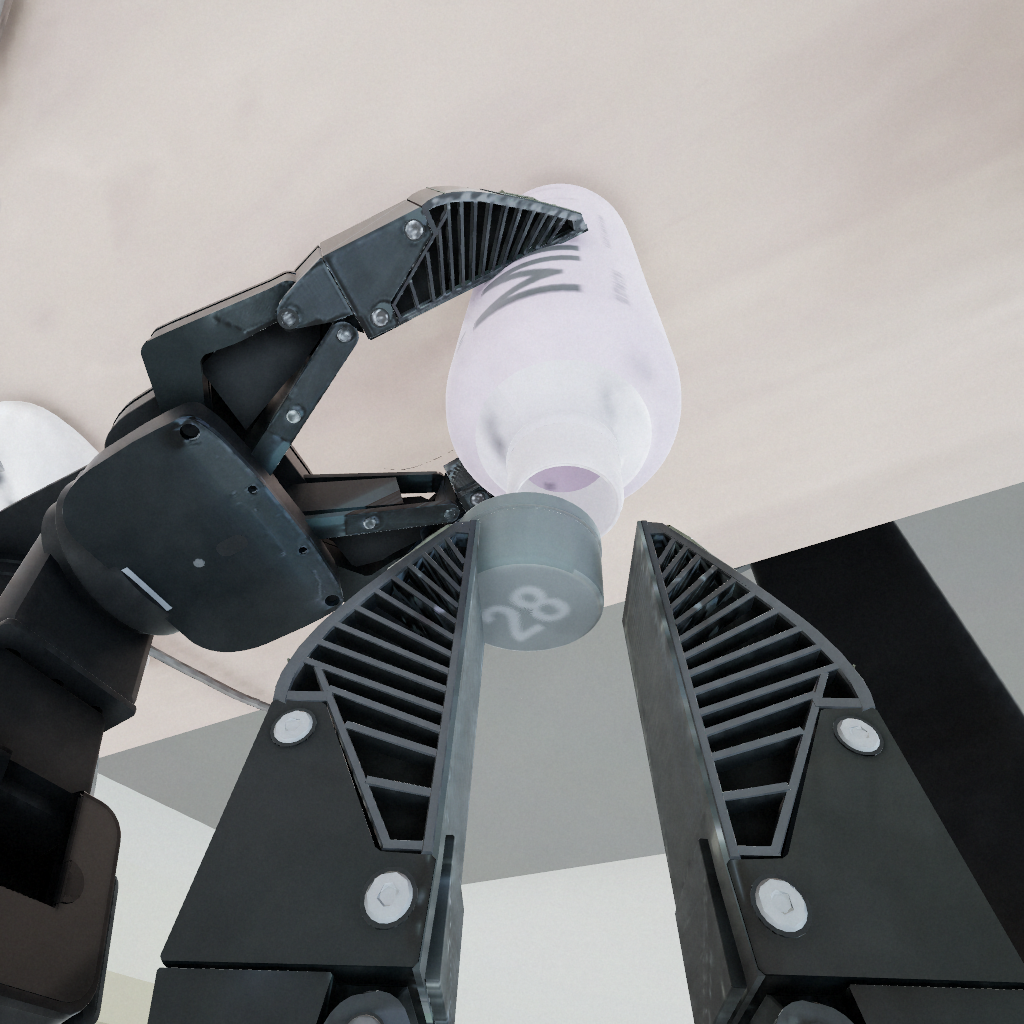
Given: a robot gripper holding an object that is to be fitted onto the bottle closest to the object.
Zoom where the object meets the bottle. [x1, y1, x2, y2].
[360, 360, 700, 700]
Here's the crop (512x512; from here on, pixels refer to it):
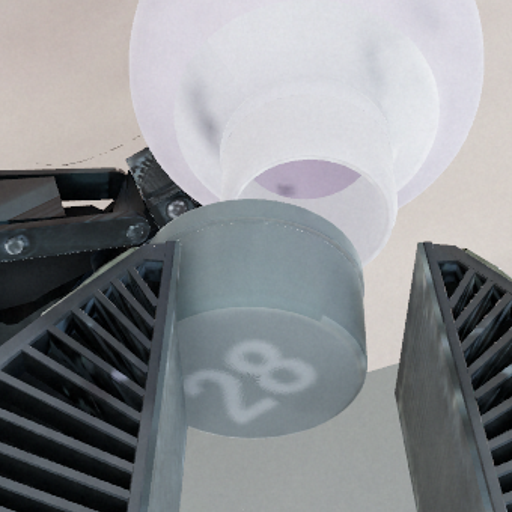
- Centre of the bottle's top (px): (308, 222)
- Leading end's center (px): (251, 277)
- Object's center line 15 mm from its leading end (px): (249, 365)
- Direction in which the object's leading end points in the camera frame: [0.03, -0.71, 0.71]
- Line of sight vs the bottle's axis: 40 deg
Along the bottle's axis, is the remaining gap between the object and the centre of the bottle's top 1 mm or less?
No
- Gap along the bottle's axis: 7.6 mm
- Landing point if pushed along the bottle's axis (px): (252, 241)
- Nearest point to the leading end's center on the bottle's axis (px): (309, 257)
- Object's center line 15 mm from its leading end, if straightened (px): (247, 359)
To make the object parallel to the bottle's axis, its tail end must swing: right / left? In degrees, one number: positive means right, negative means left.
-1
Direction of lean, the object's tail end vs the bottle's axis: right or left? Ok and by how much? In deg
Right, 1 deg
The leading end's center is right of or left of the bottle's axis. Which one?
Left
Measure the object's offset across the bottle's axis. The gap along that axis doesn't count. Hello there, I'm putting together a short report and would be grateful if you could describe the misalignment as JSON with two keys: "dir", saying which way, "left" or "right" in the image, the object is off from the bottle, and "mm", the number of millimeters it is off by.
{"dir": "left", "mm": 8.0}
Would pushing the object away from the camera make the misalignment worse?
Yes
